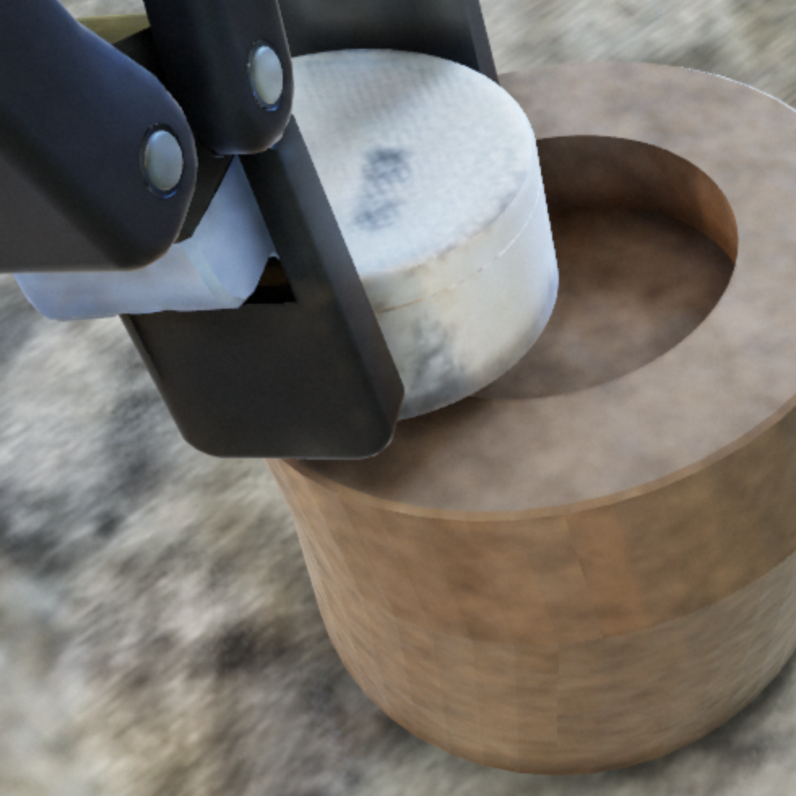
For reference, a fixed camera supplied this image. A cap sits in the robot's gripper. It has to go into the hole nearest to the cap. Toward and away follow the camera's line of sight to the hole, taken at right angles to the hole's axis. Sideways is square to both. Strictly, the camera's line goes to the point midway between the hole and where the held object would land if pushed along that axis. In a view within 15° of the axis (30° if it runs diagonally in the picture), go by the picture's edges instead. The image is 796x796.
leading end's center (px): (371, 292)
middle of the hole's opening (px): (548, 257)
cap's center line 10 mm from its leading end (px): (355, 223)
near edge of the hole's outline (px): (598, 385)
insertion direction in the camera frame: [0.08, 0.67, 0.74]
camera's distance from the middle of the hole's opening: 19.1 cm
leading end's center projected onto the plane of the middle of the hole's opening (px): (378, 309)

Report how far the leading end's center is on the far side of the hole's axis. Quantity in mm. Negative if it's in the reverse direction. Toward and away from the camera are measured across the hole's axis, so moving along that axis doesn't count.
0.0

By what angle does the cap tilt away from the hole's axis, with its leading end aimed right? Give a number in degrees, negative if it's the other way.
-6

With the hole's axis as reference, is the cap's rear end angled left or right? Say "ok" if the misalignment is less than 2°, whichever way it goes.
right

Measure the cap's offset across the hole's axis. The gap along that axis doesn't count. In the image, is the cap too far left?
Yes

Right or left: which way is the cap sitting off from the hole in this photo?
left
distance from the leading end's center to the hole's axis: 19.7 mm
